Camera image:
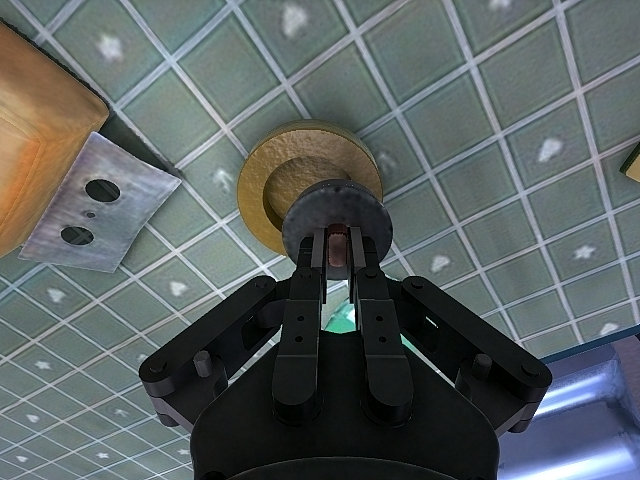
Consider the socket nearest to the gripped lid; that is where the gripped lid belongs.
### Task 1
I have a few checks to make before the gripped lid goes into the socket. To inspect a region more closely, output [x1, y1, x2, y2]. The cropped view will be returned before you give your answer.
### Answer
[200, 40, 480, 320]
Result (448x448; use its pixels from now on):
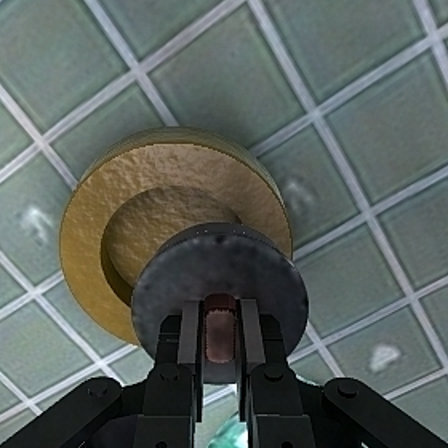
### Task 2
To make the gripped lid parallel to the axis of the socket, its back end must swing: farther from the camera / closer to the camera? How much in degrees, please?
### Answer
0 deg
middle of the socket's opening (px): [175, 259]
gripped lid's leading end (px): [218, 291]
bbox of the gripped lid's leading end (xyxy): [143, 221, 293, 352]
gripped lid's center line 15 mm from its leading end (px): [219, 313]
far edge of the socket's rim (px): [176, 322]
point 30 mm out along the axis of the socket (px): [172, 296]
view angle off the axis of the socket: 27 deg
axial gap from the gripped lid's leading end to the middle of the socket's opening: 27.3 mm
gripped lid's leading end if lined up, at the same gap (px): [172, 292]
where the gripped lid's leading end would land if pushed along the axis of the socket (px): [216, 258]
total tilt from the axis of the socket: 0 deg
